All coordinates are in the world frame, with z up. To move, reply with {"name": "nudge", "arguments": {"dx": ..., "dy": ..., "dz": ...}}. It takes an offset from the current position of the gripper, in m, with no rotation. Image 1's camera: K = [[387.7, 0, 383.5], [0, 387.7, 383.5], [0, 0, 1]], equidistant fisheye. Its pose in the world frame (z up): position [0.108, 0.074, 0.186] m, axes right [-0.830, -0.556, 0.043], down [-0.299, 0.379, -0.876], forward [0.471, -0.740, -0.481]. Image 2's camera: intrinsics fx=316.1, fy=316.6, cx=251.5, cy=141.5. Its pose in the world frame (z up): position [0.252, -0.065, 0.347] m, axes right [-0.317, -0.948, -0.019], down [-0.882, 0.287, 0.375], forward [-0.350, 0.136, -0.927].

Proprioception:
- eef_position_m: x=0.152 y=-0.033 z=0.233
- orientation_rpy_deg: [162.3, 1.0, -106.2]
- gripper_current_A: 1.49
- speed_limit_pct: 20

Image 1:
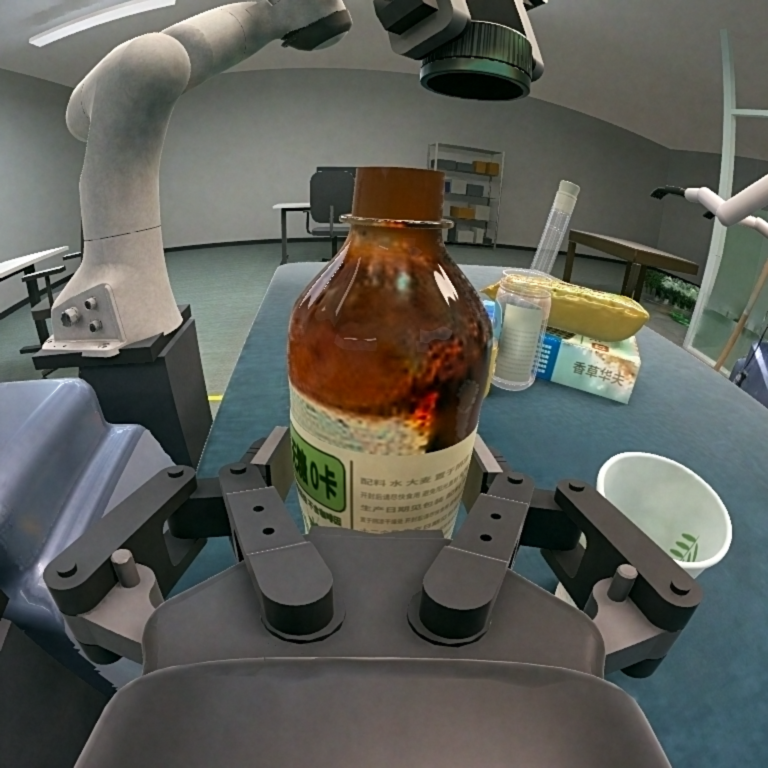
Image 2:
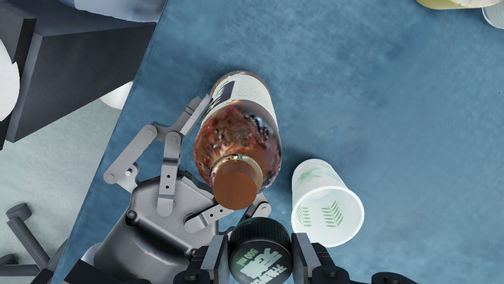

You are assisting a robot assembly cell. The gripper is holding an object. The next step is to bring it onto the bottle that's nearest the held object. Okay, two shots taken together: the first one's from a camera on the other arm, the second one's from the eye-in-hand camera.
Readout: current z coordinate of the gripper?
0.233 m
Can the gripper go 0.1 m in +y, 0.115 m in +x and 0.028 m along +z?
{"name": "nudge", "arguments": {"dx": 0.115, "dy": 0.100, "dz": 0.028}}
